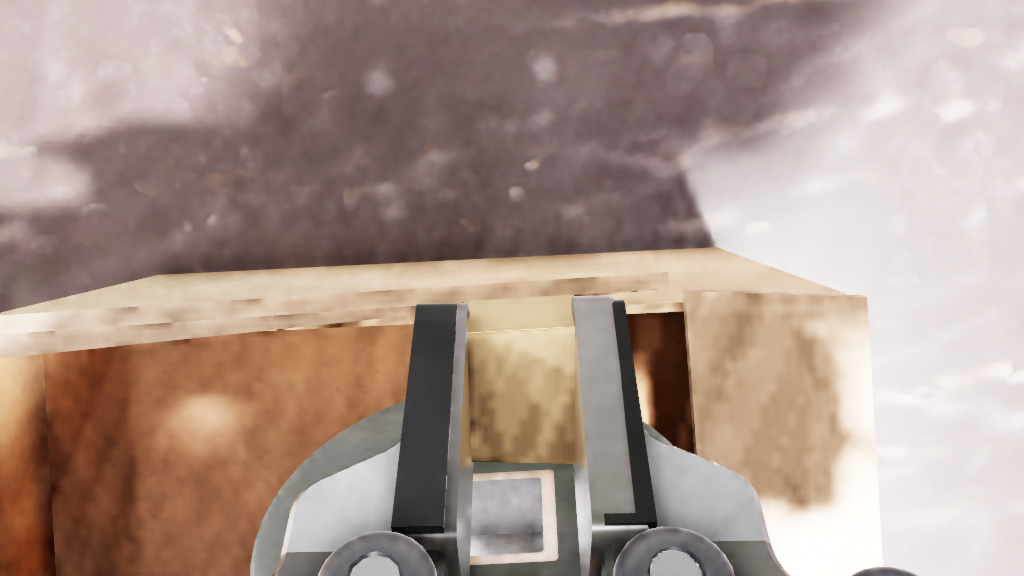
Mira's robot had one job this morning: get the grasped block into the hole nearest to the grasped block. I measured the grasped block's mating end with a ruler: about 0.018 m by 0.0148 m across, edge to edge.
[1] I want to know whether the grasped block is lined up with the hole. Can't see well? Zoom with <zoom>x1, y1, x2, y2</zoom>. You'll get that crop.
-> <zoom>390, 206, 760, 576</zoom>
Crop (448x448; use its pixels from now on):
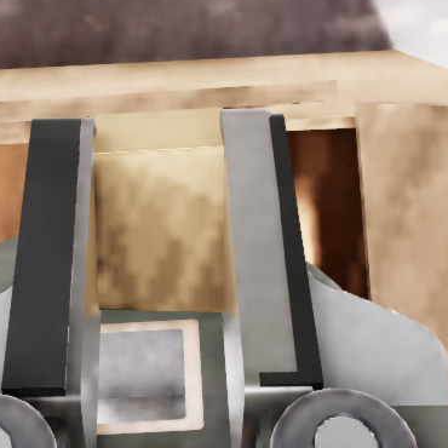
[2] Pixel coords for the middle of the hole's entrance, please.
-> (109, 375)
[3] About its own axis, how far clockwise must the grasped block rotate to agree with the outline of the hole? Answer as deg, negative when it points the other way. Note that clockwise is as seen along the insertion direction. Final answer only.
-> 0
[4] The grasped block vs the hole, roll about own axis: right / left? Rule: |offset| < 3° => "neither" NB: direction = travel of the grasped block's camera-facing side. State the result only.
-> neither
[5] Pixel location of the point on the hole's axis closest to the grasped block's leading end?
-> (98, 289)
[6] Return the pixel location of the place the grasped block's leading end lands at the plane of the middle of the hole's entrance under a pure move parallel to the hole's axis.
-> (169, 369)
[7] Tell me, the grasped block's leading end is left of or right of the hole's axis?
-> Right
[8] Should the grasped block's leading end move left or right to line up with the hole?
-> Left
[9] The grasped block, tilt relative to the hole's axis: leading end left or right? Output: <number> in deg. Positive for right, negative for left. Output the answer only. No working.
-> -6
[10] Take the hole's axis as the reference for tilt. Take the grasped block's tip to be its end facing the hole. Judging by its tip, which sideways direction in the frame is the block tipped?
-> Left
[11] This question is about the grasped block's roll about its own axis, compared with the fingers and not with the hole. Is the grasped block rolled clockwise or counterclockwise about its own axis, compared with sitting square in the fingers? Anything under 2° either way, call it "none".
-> none
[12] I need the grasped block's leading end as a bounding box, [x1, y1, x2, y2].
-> [83, 255, 239, 314]
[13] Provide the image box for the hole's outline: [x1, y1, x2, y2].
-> [28, 328, 186, 427]
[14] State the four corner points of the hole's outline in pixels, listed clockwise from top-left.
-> (40, 336), (183, 328), (186, 419), (28, 427)
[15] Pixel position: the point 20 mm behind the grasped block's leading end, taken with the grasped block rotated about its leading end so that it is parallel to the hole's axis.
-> (148, 143)
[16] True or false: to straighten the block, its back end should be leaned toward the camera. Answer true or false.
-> true
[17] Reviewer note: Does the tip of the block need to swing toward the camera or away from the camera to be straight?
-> The tip needs to swing 12° away from the camera.
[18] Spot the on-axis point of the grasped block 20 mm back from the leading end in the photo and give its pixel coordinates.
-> (164, 126)
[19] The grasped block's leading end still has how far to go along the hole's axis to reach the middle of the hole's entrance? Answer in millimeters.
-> 14.2 mm
